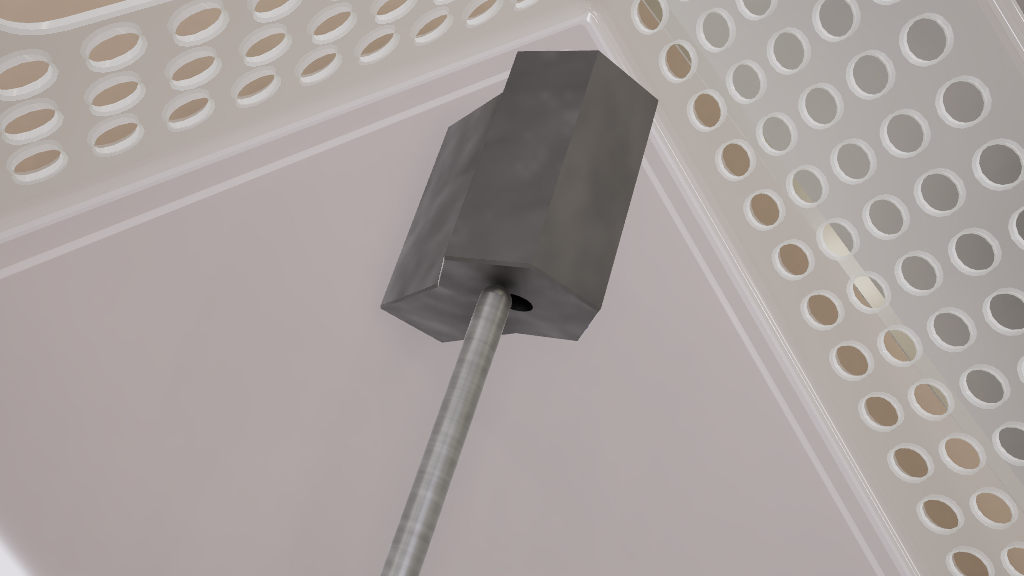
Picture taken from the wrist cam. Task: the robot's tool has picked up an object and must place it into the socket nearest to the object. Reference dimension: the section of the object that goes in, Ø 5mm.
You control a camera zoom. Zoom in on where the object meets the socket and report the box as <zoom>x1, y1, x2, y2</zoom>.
<zoom>400, 180, 670, 450</zoom>
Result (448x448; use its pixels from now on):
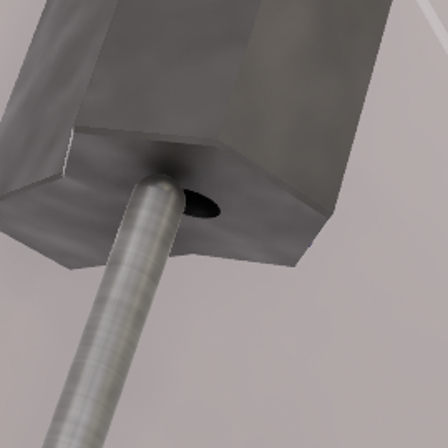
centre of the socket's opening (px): (189,203)
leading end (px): (166,177)
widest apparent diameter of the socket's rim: 65 px
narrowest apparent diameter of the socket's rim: 25 px
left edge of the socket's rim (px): (158,193)
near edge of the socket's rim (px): (193,191)
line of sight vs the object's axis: 67 degrees
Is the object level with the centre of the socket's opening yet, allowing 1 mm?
yes
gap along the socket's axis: 0.1 mm
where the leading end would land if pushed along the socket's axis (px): (166,176)
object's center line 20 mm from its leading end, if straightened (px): (99,380)
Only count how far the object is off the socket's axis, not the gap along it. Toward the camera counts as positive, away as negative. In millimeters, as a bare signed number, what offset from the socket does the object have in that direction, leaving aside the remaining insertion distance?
4.4
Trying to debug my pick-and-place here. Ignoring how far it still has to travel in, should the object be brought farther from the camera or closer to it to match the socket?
Farther
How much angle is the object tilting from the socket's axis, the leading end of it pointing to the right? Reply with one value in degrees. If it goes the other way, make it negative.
1
